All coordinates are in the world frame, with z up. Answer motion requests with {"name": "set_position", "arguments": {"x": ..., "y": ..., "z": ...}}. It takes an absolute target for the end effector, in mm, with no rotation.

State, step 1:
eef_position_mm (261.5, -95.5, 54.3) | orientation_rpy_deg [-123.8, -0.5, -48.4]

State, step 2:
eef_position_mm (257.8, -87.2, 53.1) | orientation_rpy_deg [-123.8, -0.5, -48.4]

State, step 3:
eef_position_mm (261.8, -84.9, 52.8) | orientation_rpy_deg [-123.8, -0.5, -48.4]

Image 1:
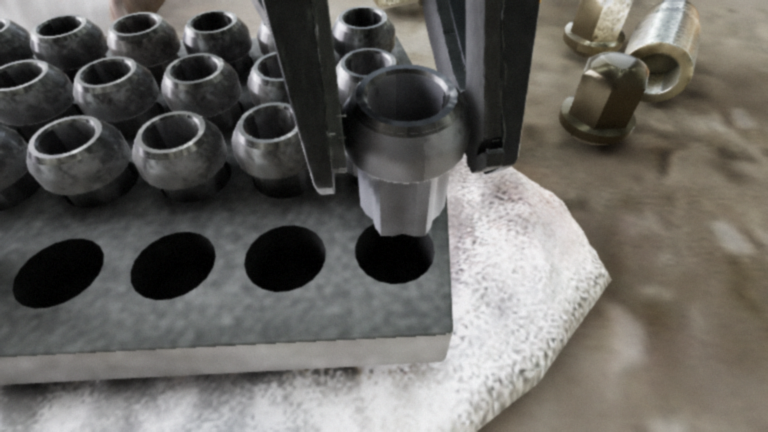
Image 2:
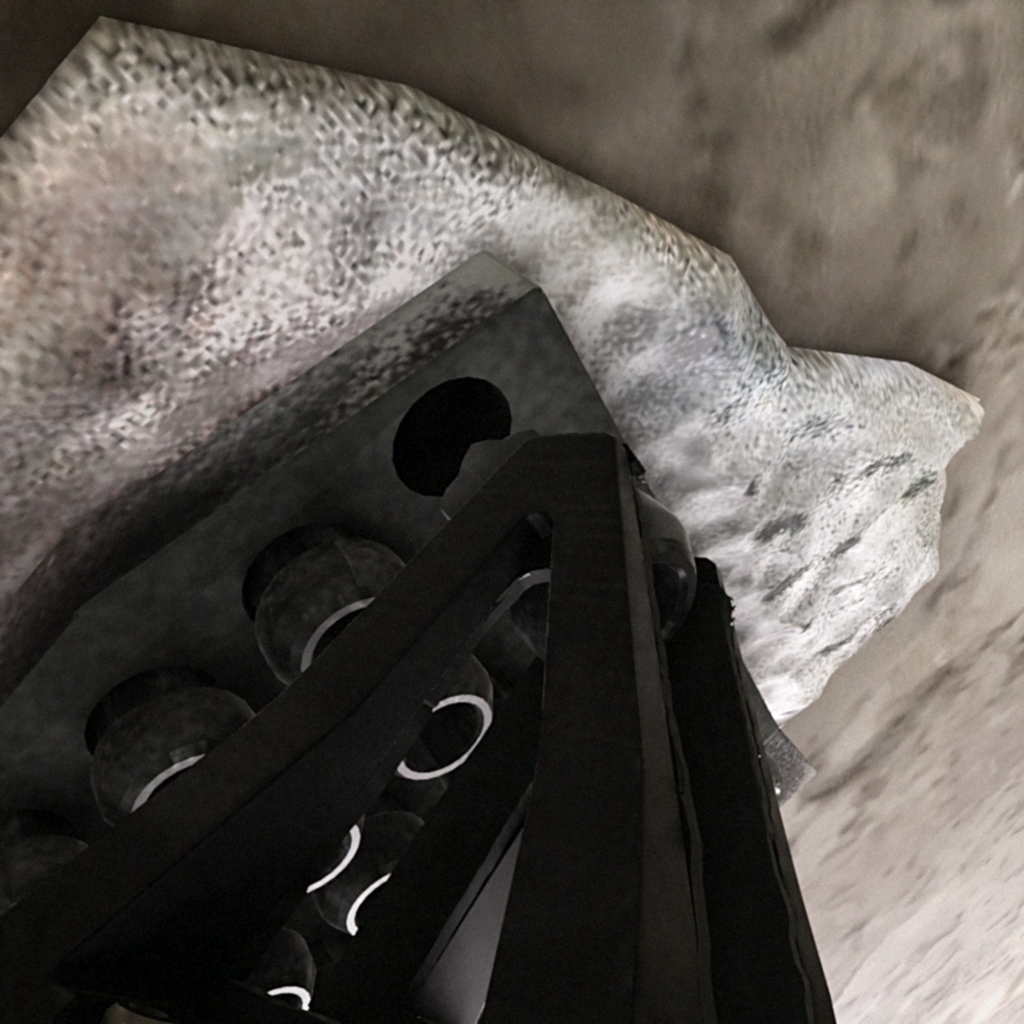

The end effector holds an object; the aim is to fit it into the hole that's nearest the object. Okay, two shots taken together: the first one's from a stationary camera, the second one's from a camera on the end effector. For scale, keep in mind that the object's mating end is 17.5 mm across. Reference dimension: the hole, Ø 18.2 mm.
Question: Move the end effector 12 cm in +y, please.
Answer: {"name": "set_position", "arguments": {"x": 261.8, "y": 35.1, "z": 52.8}}
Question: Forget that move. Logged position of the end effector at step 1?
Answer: (261.5, -95.5, 54.3)
